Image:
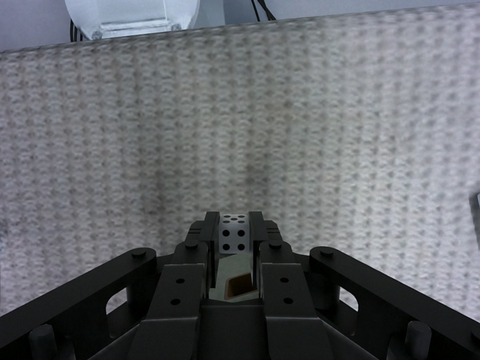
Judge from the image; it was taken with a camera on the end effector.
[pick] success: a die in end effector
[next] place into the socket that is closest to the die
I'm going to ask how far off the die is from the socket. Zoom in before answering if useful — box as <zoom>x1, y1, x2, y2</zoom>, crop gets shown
<zoom>170, 170, 310, 310</zoom>
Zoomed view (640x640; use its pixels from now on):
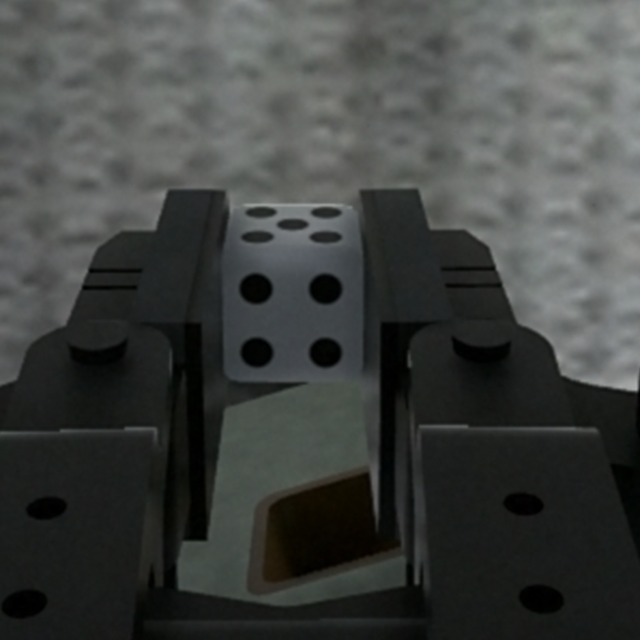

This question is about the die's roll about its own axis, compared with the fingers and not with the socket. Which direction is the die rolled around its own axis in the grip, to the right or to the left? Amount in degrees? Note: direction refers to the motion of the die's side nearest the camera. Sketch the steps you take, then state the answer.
Across its leading end, its midline runs from [225, 354] to [361, 354]
Square in the fingers, that would run from [225, 355] to [361, 354]
So it's rolled about 1° to the left
=> left, 1°

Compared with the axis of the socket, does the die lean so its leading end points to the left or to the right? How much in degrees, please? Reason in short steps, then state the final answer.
Leading end at [293, 354]
10 mm back along its center line: [293, 273]
If it were straight, that would be at [266, 274]
The difference has a component of 25.4 px to the right
At about 8.91 px/mm, that's 25.4 / 8.91 = 2.9 mm
Its back end leans asin(2.9 / 10) = 17° that way, so its leading end points to the left
=> left, 17°

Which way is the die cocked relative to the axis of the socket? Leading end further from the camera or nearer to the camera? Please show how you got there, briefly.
If it were straight, the die would be seen about 70° from end-on
It's seen about 63° from end-on
Its back end leans 70 - 63 = 7° nearer to the camera, so its leading end points further from the camera
=> further

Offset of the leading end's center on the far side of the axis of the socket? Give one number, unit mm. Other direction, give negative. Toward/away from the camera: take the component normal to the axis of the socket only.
-0.3
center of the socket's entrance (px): [345, 518]
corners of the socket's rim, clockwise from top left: [268, 500], [420, 456], [432, 537], [260, 587]
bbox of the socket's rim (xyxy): [260, 456, 432, 587]
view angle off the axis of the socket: 63°
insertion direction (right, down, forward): [0.30, 0.94, 0.15]
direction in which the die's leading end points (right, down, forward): [0.00, 0.97, 0.24]
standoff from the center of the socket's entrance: 20.9 mm
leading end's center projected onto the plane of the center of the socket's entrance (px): [348, 518]
